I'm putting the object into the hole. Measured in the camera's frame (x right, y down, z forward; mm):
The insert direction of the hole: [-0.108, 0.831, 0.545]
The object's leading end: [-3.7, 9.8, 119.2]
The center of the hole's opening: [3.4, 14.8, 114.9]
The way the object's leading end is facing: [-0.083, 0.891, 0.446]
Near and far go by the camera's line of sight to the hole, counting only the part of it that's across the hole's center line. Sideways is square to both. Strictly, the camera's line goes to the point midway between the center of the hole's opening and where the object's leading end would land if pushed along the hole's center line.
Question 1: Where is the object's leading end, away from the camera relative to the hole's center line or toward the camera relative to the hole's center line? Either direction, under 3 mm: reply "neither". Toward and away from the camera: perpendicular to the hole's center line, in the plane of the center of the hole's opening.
Away
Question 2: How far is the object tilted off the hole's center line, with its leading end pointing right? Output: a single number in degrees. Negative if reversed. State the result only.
2.0
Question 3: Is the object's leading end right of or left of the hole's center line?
Left
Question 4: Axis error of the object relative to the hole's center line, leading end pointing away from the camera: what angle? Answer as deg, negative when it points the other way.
-6.5
